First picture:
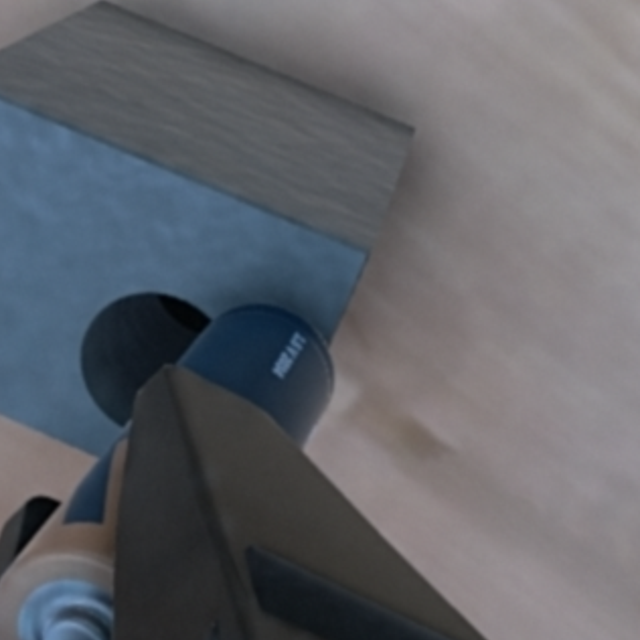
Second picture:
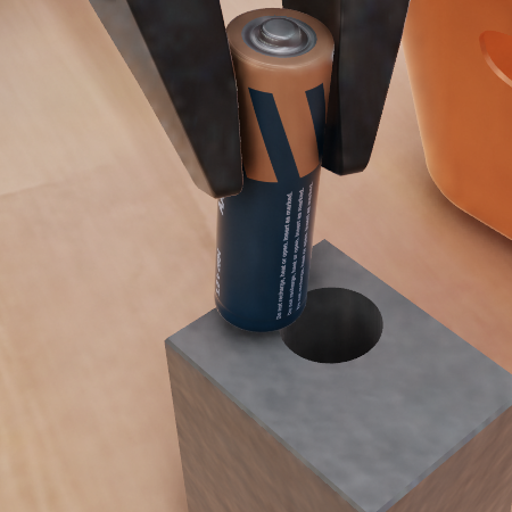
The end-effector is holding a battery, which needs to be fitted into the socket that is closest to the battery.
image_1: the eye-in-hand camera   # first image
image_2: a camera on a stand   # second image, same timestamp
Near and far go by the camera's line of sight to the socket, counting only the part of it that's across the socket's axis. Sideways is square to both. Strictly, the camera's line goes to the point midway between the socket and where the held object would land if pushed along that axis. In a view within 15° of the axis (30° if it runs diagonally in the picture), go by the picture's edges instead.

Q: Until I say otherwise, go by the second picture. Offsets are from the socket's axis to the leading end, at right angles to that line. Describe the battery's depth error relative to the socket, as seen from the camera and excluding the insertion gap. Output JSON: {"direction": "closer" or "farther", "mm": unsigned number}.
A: {"direction": "farther", "mm": 4.5}
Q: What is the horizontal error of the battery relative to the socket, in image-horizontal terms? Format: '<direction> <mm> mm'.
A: left 10.8 mm
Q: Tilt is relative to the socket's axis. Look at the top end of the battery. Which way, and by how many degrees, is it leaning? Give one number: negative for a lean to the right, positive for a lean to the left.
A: -5.3°
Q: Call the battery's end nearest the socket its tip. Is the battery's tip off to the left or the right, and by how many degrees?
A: The left, 5.3°
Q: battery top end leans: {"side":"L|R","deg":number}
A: {"side":"R","deg":5.3}
